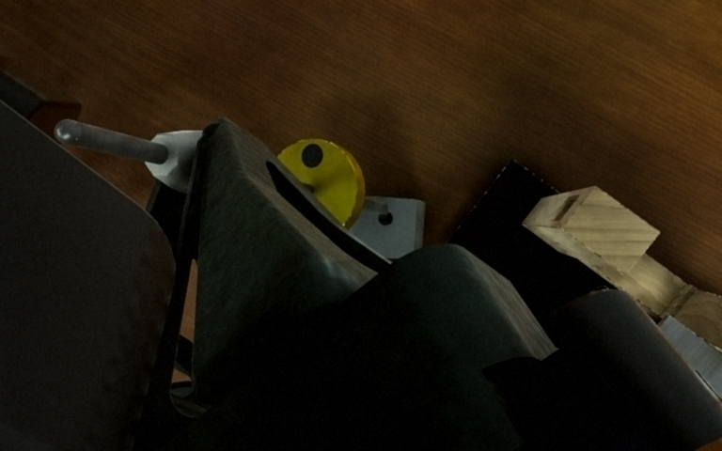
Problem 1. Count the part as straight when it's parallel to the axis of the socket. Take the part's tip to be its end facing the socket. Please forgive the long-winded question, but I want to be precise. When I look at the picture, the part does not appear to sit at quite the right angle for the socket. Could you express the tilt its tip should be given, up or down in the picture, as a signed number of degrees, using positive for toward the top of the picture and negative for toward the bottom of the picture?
+4°
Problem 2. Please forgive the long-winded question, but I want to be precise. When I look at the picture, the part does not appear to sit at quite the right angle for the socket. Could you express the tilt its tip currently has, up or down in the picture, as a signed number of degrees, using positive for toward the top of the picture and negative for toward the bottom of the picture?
-4°
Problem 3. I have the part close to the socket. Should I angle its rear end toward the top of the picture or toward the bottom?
Bottom
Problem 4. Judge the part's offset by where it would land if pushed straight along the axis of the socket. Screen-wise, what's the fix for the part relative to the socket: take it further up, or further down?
Take it further down on the screen.
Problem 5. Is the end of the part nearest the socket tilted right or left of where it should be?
right
